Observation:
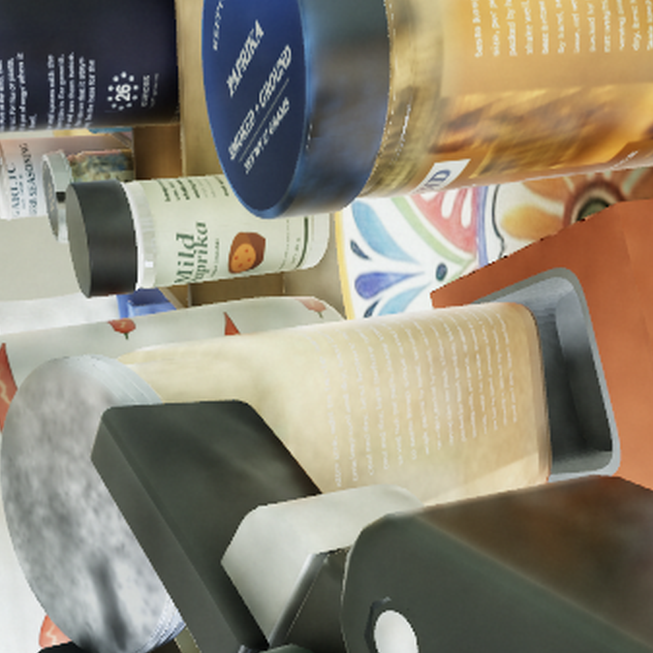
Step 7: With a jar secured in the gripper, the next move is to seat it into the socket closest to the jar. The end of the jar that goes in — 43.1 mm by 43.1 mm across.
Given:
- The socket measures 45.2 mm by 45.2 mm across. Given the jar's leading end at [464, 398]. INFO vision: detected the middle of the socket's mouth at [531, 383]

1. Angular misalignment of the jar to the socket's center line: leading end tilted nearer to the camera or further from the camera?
Further
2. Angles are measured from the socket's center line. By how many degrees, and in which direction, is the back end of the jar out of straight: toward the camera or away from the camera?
24°, toward the camera
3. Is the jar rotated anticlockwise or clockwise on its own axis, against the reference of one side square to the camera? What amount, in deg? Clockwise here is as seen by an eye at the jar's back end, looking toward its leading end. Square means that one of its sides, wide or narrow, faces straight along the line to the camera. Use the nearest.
Clockwise, 13°
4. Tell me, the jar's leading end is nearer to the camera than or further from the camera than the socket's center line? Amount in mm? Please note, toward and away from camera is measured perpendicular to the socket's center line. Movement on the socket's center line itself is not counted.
Further, 0.5 mm
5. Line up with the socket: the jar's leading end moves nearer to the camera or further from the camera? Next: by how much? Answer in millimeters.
Nearer, 0.5 mm
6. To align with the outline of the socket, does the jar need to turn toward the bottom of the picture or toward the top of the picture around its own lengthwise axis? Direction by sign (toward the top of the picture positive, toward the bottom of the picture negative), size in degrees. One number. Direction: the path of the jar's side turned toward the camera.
10
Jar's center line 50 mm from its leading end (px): [326, 438]
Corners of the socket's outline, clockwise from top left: [460, 314], [572, 268], [620, 470], [498, 477]
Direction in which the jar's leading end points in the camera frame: [0.65, -0.14, 0.75]
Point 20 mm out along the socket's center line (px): [464, 398]
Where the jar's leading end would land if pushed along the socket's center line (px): [530, 383]
